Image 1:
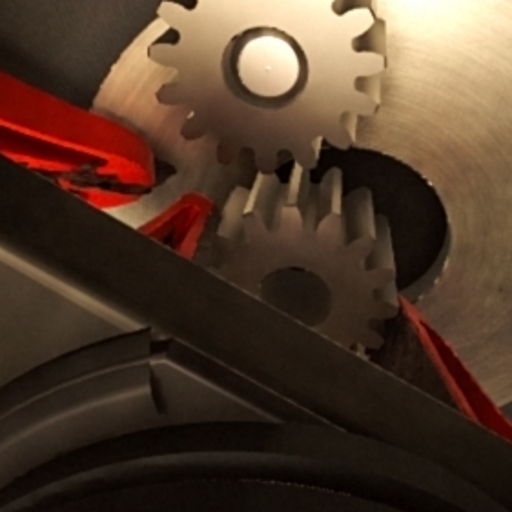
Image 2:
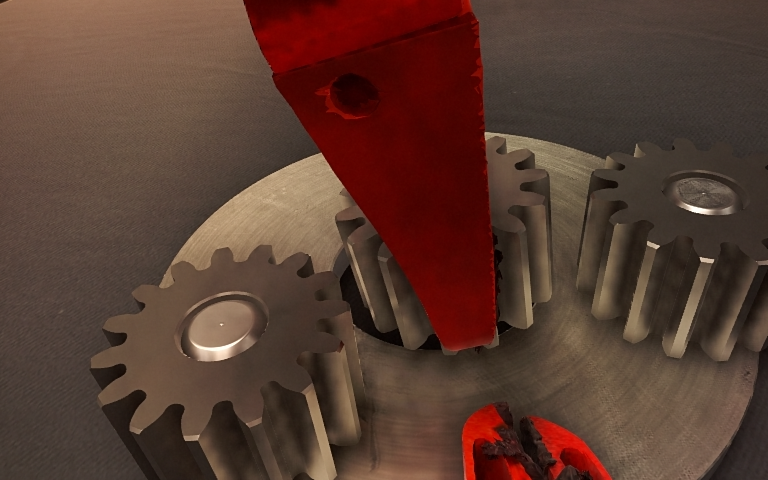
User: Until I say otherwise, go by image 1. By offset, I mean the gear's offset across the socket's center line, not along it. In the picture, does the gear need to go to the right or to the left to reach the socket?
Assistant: It needs to go to the right.
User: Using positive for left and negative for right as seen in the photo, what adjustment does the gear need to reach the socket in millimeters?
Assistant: -10.4 mm
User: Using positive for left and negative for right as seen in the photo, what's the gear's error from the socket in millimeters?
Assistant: +10.4 mm
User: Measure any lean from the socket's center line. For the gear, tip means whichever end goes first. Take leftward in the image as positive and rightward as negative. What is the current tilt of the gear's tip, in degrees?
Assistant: 2°
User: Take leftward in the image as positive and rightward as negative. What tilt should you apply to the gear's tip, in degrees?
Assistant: -2°
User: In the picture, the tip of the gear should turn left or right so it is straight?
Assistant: right
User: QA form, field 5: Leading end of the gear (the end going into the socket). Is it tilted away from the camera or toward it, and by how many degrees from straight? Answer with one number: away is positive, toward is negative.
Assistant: 7°
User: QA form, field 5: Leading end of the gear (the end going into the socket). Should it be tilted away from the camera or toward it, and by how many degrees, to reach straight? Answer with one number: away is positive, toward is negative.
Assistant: -7°
